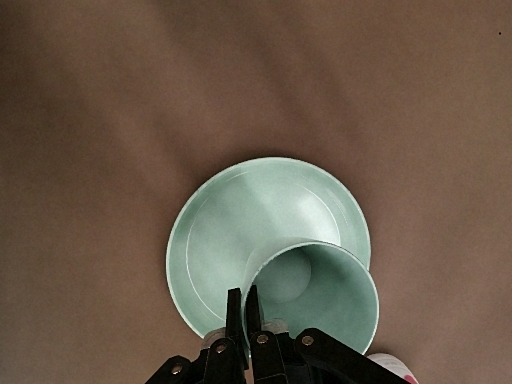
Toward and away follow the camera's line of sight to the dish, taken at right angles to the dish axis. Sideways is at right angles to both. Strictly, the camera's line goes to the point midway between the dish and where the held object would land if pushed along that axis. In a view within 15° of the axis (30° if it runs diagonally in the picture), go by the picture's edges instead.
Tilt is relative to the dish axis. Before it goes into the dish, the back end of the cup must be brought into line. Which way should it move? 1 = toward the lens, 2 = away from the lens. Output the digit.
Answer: 2
